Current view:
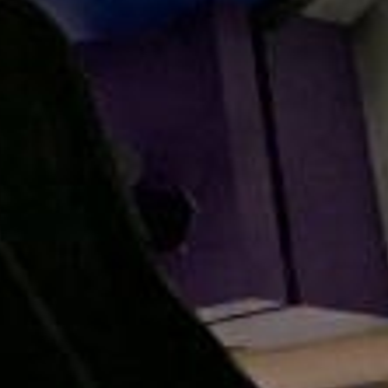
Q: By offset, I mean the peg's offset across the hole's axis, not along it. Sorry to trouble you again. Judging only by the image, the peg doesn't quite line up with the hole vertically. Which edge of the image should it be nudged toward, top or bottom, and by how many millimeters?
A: Bottom, 4 mm

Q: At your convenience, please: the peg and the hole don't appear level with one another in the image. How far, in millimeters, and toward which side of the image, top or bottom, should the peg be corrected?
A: Toward the bottom, 4 mm

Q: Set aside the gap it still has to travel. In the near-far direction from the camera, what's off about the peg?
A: It's too far from the camera.

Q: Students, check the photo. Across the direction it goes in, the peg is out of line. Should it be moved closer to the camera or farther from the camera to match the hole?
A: Closer

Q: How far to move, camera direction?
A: 2 mm toward the camera.
